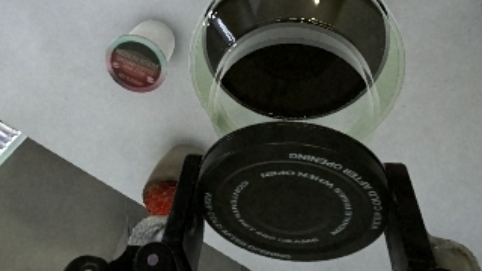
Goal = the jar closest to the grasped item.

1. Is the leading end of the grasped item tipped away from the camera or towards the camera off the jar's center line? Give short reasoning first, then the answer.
If it were straight, the grasped item would be seen about 44° from end-on
It's seen about 53° from end-on
Its tail end leans 53 - 44 = 9° away from the camera, so its leading end points towards the camera
Answer: Towards

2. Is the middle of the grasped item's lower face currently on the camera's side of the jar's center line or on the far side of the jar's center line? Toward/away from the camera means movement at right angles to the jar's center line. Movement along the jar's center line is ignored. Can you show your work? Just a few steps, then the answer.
Leading end at (289, 187), jar at (290, 113)
Gap along the axis ≈ 10.3 mm
Pushed straight on, it lands at (289, 168)
Its miss has a component of 54.2 px away from the camera
Scale that way ≈ 2.14 px/mm
Offset = 54.2 / 2.14 = 25.3 mm
Answer: Far side

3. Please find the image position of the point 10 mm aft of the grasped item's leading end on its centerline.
(289, 211)

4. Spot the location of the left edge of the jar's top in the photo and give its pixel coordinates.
(207, 110)

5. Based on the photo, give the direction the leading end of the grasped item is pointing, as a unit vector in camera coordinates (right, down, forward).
[0.16, -0.57, 0.81]

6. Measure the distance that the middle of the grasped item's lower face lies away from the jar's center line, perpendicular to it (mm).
25.3 mm
